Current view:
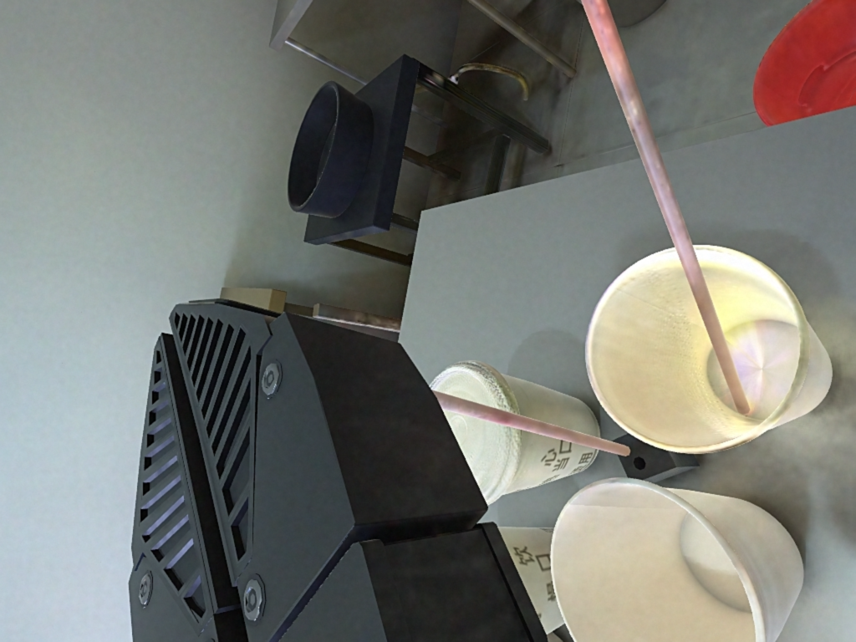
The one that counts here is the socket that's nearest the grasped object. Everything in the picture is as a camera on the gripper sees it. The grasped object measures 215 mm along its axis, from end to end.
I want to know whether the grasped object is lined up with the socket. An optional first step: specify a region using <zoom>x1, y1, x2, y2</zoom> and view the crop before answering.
<zoom>580, 400, 680, 500</zoom>
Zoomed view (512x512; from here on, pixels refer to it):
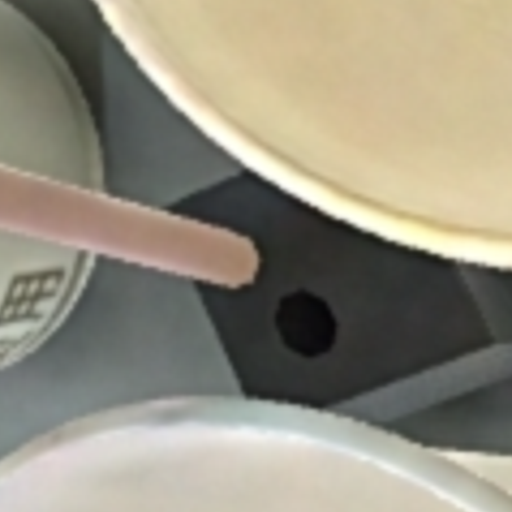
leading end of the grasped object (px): [234, 260]
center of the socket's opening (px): [305, 323]
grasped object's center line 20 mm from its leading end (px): [142, 235]
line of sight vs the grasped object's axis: 25.4°
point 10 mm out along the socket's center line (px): [255, 325]
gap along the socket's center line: 10.0 mm
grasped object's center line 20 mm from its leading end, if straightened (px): [126, 261]
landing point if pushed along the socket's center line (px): [284, 259]

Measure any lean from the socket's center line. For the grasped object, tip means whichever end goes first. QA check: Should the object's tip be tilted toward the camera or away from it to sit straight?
The tip should be tilted 5.9° toward the camera.

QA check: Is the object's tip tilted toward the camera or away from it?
The tip is tilted 5.9° away from the camera.

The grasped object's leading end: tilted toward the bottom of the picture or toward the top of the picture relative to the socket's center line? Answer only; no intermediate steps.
down

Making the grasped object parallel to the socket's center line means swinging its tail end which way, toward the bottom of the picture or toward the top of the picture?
down

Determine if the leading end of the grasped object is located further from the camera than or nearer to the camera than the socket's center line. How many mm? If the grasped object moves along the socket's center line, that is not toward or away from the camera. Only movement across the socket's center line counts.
further, 1.2 mm
